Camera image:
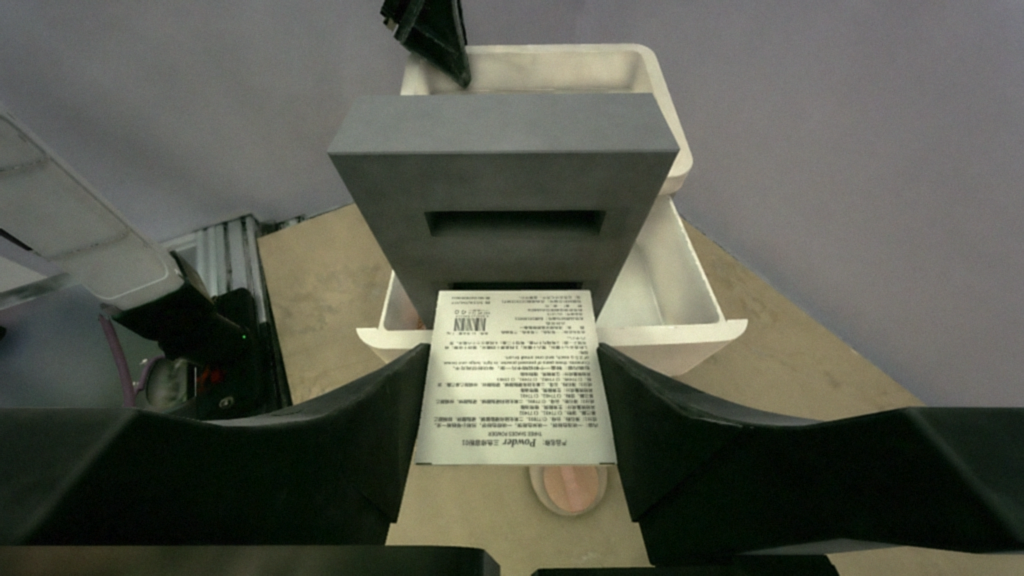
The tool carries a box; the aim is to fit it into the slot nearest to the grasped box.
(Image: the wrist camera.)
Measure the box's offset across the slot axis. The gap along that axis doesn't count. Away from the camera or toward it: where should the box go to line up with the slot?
Away from it
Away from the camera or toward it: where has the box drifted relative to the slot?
Toward it
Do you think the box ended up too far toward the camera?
Yes
